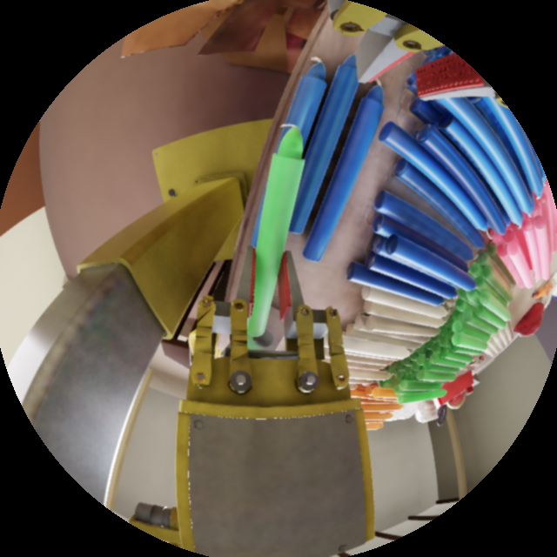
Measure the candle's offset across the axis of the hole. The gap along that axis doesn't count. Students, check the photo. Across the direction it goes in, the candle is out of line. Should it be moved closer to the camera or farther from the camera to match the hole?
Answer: Farther

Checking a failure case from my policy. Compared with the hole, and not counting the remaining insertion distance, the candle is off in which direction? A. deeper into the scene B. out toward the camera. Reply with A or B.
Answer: B

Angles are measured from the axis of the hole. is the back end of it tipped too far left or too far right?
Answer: left

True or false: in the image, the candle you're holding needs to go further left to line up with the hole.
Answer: False

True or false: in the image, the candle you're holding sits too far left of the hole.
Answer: True

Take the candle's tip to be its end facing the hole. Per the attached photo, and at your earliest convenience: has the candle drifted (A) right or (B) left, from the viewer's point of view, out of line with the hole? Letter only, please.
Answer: B
